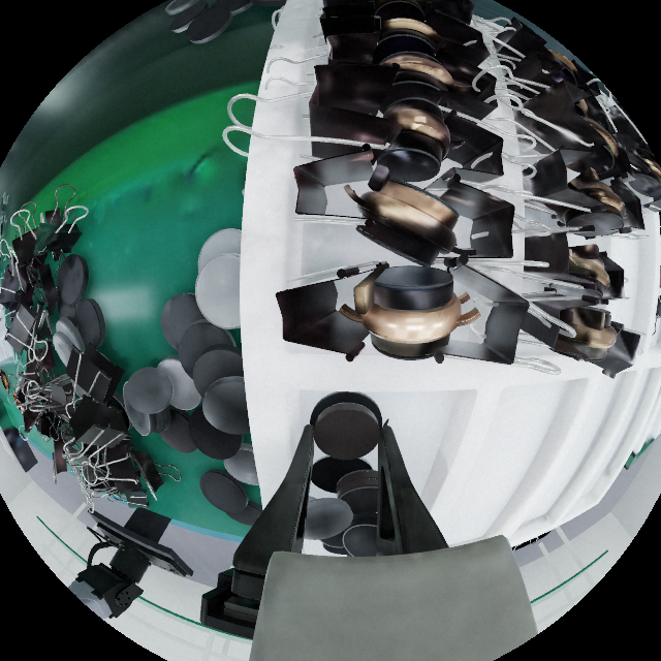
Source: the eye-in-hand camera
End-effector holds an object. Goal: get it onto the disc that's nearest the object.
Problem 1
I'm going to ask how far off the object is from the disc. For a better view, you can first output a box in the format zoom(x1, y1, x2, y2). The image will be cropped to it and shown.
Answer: zoom(290, 360, 420, 490)
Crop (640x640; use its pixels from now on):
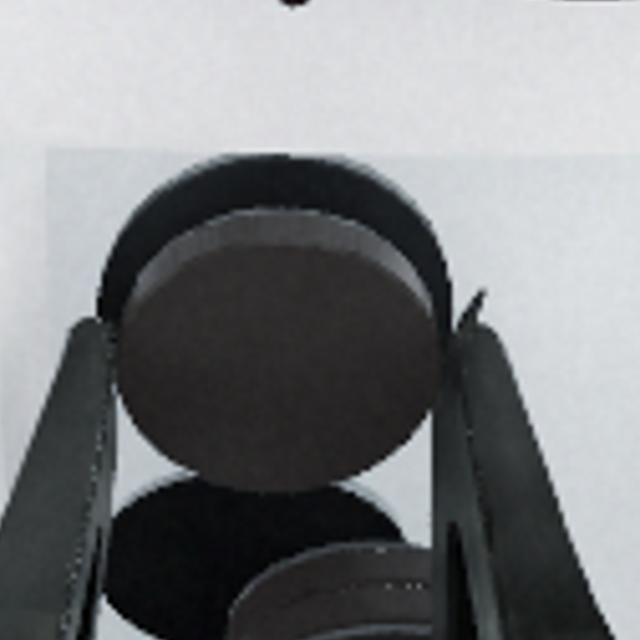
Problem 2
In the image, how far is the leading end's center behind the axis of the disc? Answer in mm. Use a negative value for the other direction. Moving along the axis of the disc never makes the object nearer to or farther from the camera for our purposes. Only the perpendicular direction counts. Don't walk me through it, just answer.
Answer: 0
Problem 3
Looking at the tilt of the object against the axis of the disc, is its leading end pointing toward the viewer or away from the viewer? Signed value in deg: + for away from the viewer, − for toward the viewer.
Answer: 0.2
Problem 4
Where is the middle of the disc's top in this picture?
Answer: (277, 324)
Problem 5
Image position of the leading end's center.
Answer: (278, 338)
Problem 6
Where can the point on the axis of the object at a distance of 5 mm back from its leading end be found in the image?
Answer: (278, 366)
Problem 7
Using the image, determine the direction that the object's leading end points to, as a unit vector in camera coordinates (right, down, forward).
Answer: [0.05, -0.25, 0.97]
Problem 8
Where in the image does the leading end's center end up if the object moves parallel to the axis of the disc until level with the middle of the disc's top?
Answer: (277, 324)
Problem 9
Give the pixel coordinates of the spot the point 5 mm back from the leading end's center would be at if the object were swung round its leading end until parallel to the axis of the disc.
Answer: (279, 366)
